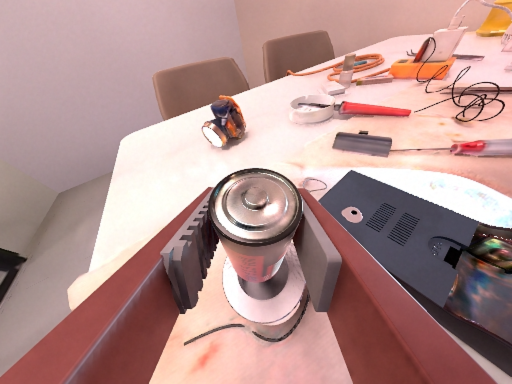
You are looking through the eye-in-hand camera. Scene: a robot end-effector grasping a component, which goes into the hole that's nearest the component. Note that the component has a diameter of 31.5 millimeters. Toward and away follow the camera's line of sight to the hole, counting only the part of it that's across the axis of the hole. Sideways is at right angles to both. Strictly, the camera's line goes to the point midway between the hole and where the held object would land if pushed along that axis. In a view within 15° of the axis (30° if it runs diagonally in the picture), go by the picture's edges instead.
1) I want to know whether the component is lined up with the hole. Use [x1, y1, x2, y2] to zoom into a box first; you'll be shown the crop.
[130, 150, 310, 330]
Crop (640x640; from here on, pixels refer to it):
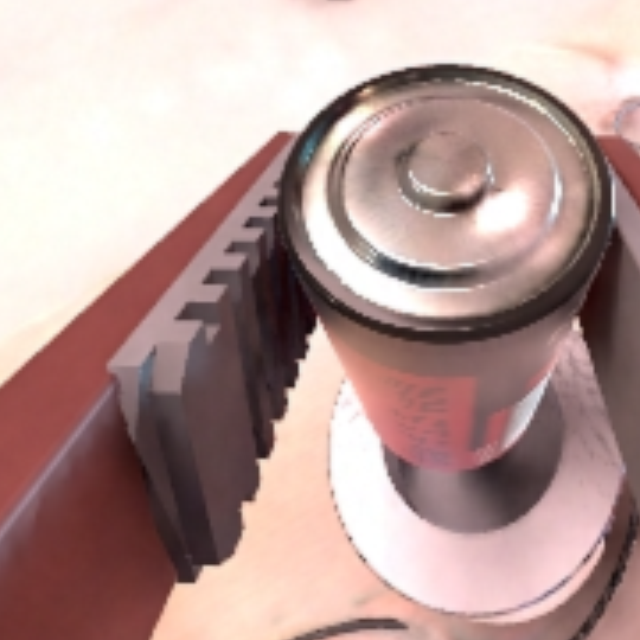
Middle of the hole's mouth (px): (470, 422)
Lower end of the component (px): (449, 369)
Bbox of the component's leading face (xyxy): [359, 286, 539, 472]
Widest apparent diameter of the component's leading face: 187 px
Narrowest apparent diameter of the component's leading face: 179 px
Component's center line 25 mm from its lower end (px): (448, 312)
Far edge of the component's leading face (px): (414, 293)
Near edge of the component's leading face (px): (491, 461)
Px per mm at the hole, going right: 5.5
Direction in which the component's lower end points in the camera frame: [0.01, 0.63, 0.77]
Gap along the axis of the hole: 13.2 mm
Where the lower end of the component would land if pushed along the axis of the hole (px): (460, 394)
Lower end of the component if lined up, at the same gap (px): (458, 399)
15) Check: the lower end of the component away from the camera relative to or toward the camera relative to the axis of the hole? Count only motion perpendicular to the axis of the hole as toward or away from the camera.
Away
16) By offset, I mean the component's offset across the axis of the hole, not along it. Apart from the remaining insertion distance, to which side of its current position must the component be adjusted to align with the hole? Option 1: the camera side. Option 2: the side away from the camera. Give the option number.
1
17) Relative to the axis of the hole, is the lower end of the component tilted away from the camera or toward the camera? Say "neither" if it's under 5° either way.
Away
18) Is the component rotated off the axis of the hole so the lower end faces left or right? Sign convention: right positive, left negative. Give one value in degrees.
-7
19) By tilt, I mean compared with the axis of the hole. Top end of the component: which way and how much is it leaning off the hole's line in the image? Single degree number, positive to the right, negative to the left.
7°
